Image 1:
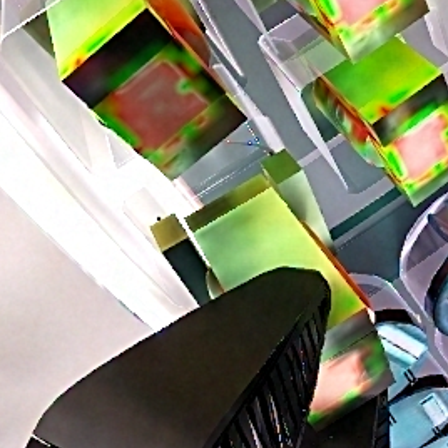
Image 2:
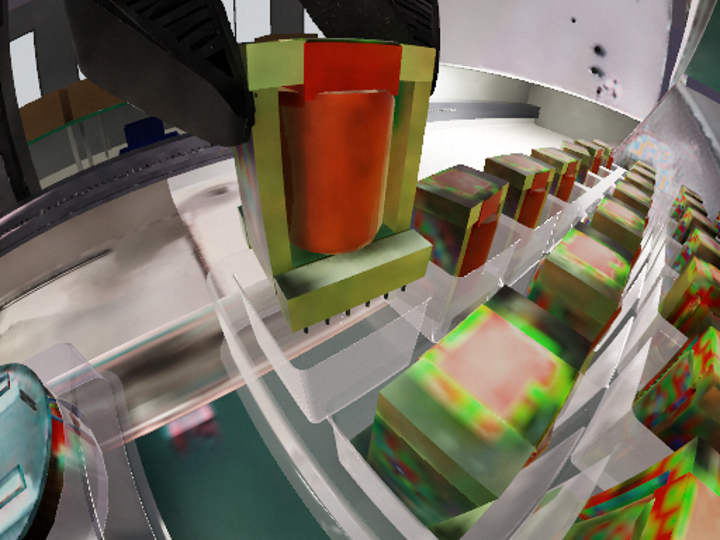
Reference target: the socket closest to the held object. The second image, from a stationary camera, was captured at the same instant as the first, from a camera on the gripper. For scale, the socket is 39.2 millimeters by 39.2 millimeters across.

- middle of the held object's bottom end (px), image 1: x=233, y=219
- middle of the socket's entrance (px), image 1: x=228, y=211
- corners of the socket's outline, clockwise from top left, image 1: x=117, y=203, x=265, y=111, x=325, y=215, x=197, y=294
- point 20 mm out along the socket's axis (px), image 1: x=257, y=264
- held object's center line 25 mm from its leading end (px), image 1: x=277, y=286
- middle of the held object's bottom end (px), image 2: x=326, y=269
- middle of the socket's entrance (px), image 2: x=327, y=280
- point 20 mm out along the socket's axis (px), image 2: x=323, y=210
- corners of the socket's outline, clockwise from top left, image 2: x=228, y=268, x=346, y=223, x=438, y=292, x=296, y=375
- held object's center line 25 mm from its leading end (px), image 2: x=325, y=177
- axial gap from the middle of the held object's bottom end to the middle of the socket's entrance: 3.4 mm
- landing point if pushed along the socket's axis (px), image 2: x=327, y=280
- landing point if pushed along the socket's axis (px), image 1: x=228, y=211
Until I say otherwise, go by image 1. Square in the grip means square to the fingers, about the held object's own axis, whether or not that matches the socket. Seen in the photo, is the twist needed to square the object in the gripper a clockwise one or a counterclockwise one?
It's a counterclockwise twist.
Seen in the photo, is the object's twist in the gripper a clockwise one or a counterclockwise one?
It's a clockwise twist.
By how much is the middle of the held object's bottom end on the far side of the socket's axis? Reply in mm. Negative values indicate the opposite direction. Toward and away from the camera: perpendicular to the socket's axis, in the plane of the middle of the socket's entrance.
0.0
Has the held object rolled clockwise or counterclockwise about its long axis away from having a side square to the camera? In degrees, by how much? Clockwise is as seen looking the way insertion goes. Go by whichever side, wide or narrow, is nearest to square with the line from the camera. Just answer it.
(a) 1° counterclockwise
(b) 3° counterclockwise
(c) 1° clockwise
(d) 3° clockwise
d
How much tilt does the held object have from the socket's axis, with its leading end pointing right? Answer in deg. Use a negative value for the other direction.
-3
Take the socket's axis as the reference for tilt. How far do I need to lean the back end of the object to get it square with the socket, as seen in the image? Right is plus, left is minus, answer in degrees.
-3°
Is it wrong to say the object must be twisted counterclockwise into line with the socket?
No
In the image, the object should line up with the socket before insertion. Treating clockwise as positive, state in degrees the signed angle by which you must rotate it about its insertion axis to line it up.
-5°
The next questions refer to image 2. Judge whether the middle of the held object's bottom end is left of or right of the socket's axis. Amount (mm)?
0.0 mm
